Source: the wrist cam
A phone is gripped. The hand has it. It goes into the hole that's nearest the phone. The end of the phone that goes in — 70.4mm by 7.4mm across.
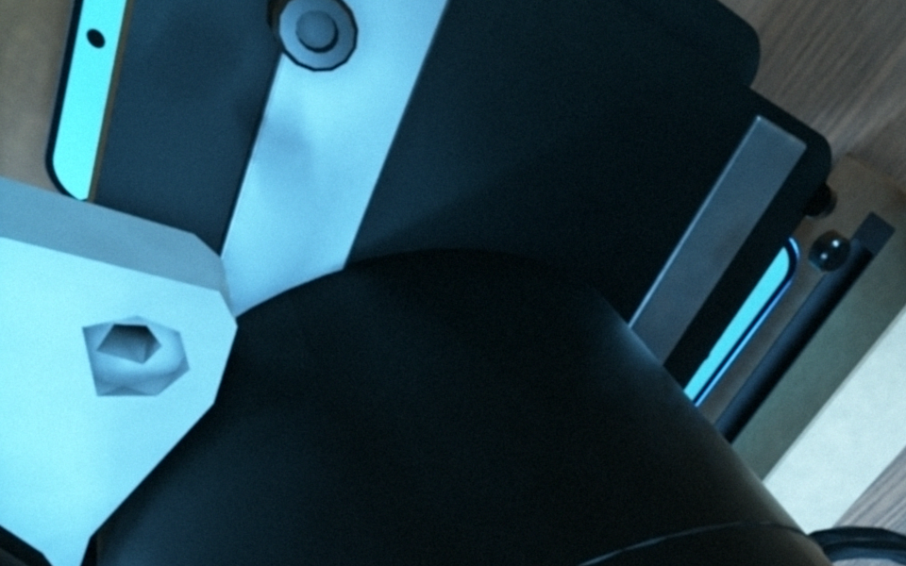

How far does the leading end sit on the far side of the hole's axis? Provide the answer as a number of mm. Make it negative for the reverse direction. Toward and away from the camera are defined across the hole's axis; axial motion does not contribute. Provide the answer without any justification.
14.1
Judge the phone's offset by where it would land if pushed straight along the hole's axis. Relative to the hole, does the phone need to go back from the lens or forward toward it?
Forward toward the lens, 14.1 mm.
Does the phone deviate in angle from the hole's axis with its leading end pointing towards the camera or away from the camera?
towards
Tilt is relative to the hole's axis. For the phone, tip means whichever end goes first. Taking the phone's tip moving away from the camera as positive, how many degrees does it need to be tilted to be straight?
3°
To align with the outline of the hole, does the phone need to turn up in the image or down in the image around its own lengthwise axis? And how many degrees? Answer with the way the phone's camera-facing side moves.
0°
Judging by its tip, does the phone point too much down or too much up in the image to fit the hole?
down
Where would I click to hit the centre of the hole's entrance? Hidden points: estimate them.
x=757, y=387
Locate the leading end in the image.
x=718, y=370
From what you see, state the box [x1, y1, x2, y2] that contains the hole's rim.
[668, 237, 874, 517]
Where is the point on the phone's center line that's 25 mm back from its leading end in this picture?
x=629, y=321
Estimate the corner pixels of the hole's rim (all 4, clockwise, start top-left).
x=853, y=237, x=874, y=255, x=674, y=517, x=668, y=488
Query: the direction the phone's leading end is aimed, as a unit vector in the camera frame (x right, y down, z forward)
[0.86, 0.45, 0.22]
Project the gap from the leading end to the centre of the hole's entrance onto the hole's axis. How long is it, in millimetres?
3.8 mm
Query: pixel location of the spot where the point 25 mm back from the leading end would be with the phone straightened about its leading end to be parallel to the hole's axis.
x=627, y=327
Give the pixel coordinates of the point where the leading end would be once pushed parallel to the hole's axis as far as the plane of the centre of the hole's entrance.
x=731, y=376
